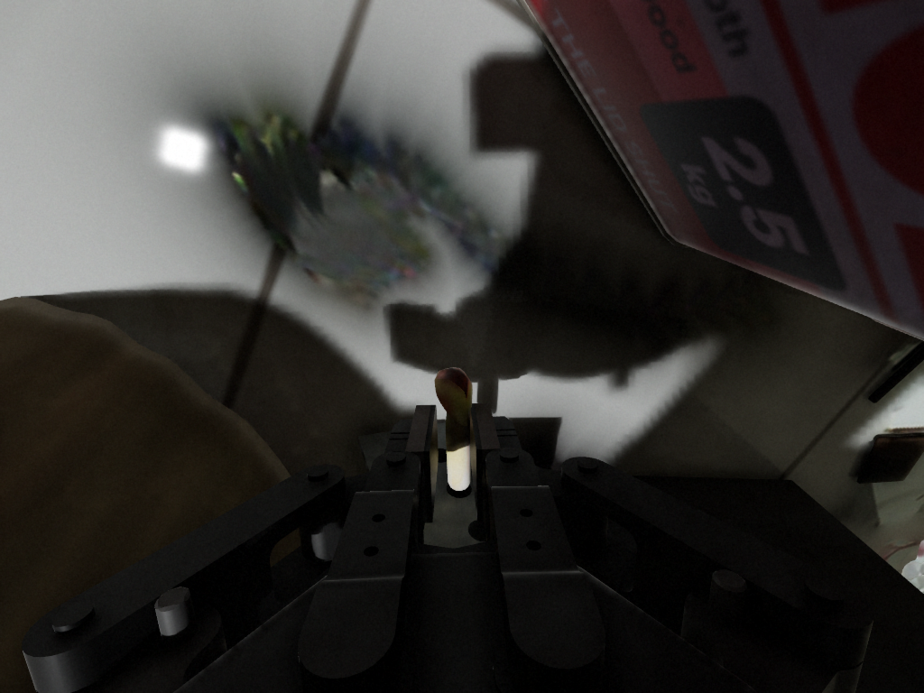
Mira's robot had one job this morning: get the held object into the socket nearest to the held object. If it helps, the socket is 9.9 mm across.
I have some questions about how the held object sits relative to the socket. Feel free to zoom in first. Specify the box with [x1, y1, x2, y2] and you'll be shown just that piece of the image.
[400, 420, 520, 540]
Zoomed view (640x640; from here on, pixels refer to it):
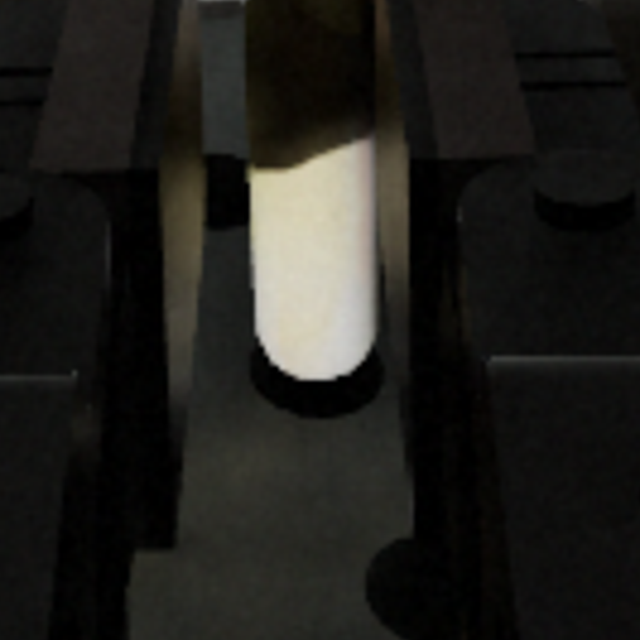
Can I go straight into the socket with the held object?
No. Swing the held object's tail end 5 degrees right and 12 degrees to the far side, pivoting on its leading end. Shift the held object 0.0006 m to the near side. Then slide it straight in.
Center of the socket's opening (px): (316, 369)
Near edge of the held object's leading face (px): (313, 388)
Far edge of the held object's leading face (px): (322, 290)
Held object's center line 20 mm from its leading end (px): (312, 150)
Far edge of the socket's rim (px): (321, 323)
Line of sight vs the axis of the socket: 49 degrees
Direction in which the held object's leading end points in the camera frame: [0.02, 0.82, 0.58]
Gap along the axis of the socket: 0.0024 m
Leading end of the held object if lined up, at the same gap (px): (318, 344)
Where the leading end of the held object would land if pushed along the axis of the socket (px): (315, 364)
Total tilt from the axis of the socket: 13 degrees
